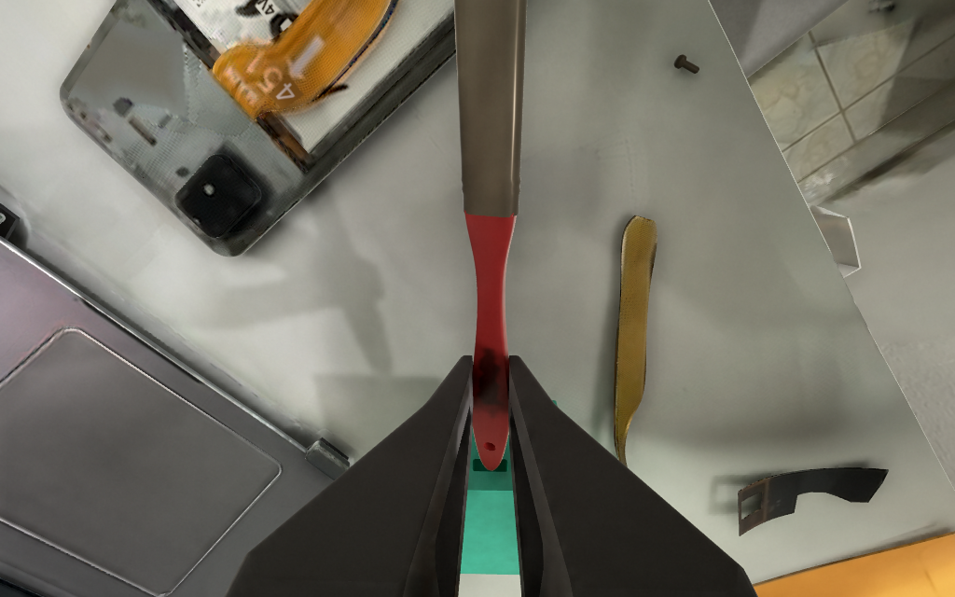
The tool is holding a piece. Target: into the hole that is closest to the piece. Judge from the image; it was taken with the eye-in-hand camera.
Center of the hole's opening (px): [490, 465]
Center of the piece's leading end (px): [491, 465]
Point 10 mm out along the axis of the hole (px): [490, 445]
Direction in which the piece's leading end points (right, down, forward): [0.02, 0.83, 0.55]
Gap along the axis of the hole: 2.6 mm
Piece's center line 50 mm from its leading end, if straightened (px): [492, 348]
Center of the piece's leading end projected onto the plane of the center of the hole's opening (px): [491, 470]

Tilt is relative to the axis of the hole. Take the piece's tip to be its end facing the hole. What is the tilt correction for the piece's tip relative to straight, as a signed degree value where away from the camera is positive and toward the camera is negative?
-8°

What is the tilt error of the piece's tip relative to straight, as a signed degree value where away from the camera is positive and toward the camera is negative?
+8°

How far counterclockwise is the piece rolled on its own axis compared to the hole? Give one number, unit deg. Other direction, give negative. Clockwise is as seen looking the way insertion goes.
-14

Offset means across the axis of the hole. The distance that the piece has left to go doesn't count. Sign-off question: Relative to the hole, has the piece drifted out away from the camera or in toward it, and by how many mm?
In toward the camera, 2.2 mm

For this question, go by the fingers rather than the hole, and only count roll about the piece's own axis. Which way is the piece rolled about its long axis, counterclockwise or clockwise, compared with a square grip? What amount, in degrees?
Clockwise, 14°

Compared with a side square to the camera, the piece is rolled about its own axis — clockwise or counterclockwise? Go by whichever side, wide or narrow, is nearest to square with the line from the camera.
Clockwise

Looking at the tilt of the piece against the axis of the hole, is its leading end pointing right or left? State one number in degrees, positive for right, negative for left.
0

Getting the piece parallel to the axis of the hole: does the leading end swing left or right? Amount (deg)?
0°
